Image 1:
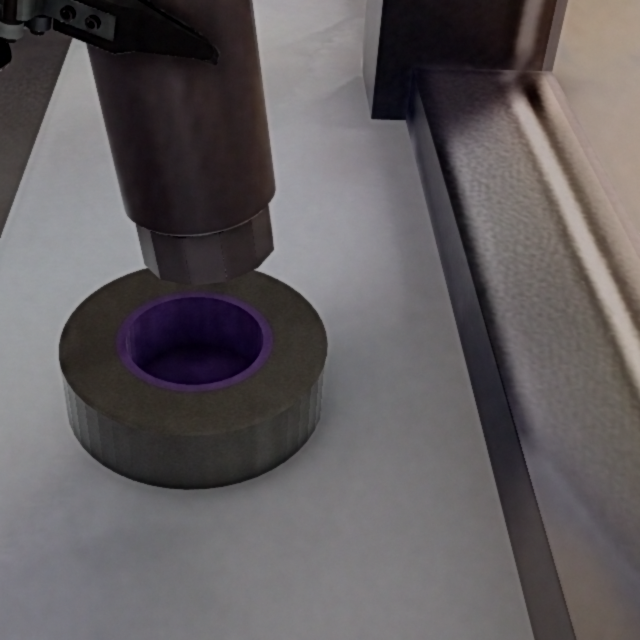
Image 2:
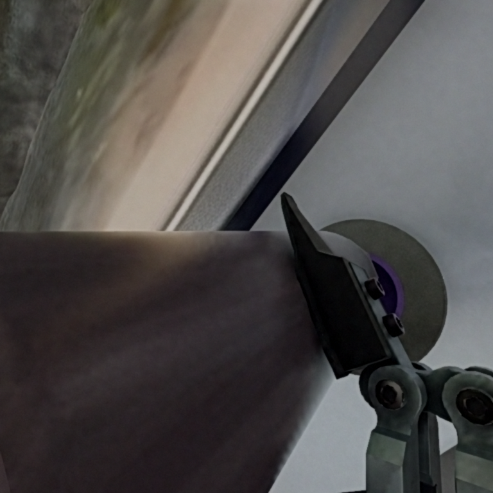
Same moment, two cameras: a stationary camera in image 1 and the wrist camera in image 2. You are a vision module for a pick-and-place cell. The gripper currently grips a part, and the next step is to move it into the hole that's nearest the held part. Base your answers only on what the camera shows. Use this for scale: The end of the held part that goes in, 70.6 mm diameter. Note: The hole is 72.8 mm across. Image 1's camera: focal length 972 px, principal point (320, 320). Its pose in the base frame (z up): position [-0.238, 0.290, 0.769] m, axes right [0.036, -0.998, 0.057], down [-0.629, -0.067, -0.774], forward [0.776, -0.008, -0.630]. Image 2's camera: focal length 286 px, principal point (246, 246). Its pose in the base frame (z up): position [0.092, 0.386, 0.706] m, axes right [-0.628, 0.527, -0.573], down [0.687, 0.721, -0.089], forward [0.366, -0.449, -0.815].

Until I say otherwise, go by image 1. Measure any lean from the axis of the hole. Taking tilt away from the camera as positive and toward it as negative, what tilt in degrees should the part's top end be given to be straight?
-4°
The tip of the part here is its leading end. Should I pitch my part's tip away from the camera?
Yes.
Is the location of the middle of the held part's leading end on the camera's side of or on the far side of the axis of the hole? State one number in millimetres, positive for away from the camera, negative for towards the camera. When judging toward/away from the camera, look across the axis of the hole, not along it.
-12.8
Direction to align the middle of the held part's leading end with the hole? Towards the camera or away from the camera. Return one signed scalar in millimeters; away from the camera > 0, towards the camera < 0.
12.8
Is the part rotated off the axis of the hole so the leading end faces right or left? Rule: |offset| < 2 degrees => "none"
right
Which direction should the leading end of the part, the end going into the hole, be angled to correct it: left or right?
left
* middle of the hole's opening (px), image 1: (195, 338)
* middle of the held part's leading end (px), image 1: (209, 248)
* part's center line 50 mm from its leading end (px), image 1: (193, 154)
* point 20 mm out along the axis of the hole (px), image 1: (194, 309)
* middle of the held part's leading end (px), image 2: (330, 278)
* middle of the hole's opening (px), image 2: (353, 295)
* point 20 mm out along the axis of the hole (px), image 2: (347, 296)
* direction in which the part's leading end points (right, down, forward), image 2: [0.52, -0.05, 0.85]
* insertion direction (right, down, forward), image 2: [0.57, 0.09, 0.81]
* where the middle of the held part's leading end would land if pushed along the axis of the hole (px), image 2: (355, 278)
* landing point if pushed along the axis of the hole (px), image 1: (211, 353)
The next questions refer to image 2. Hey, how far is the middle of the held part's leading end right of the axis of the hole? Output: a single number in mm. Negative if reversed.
2.2
